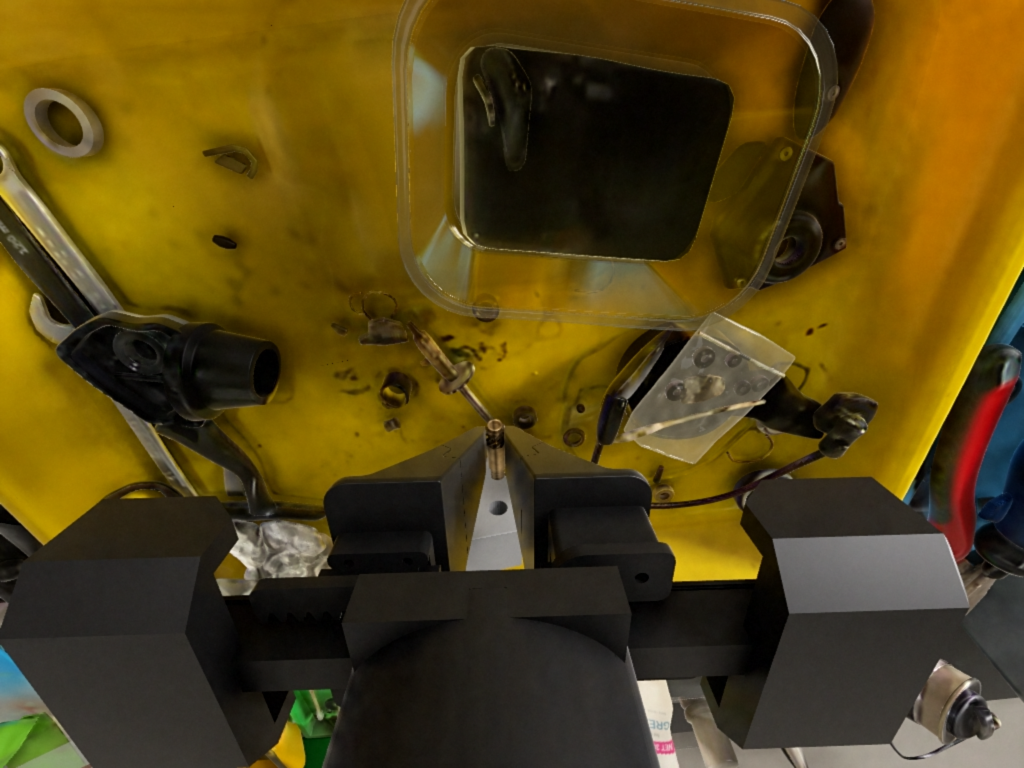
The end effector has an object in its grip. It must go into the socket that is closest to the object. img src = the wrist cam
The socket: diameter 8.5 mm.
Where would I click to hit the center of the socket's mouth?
(498, 507)
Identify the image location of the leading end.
(497, 473)
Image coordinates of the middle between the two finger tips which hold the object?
(497, 434)
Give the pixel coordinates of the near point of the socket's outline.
(498, 515)
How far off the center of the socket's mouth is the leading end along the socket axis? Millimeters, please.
12.9 mm
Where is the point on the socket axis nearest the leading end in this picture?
(497, 486)
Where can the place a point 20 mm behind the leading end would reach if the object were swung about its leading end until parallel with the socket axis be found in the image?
(496, 438)
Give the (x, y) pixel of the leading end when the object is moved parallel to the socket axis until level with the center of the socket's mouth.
(497, 494)
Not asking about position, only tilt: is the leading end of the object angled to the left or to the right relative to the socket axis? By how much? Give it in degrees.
1 deg right
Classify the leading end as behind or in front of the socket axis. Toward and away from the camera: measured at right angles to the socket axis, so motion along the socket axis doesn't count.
Behind
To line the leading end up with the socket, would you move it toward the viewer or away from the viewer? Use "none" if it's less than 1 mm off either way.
Toward
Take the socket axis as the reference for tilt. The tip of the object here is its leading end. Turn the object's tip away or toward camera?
toward
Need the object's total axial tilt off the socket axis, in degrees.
12
